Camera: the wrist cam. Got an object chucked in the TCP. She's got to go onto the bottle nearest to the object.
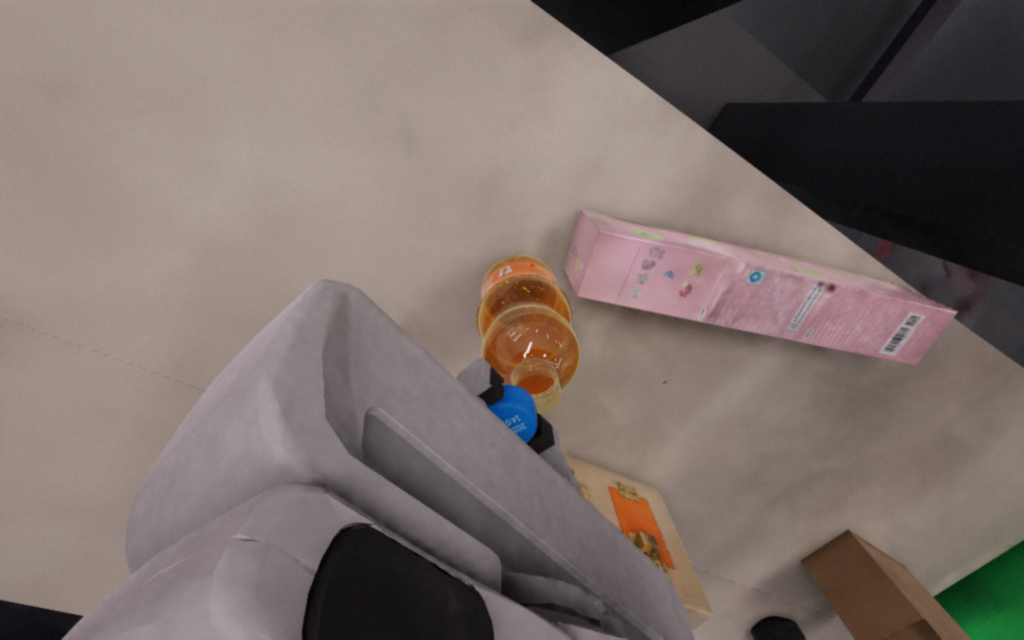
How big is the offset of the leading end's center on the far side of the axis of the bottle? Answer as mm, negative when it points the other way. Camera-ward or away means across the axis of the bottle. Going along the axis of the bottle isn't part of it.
-5.9

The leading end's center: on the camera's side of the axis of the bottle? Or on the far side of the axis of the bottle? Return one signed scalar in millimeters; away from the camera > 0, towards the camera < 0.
-5.9

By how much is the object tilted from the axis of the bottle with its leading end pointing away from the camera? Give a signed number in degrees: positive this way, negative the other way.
0.4
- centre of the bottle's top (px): (536, 388)
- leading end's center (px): (506, 408)
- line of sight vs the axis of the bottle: 36.4 deg
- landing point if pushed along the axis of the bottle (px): (505, 382)
